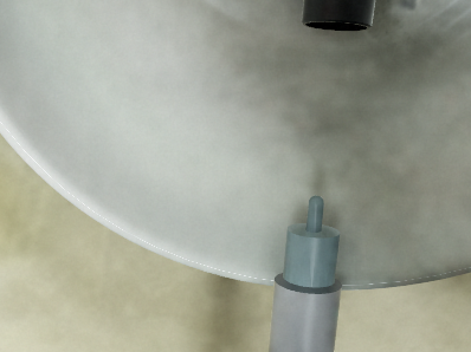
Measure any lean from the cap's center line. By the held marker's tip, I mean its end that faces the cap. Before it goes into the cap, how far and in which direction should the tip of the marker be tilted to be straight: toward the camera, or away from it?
10° away from the camera
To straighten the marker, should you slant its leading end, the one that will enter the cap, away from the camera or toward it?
away
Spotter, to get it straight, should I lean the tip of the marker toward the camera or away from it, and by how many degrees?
Away from the camera, 10°
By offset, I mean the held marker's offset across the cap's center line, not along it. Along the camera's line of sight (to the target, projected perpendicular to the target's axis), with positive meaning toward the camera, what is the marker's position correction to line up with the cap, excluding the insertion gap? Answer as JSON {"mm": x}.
{"mm": -3.0}
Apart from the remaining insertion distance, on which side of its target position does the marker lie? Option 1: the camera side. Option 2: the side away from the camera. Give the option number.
1
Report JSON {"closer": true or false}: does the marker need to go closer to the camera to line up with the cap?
{"closer": false}
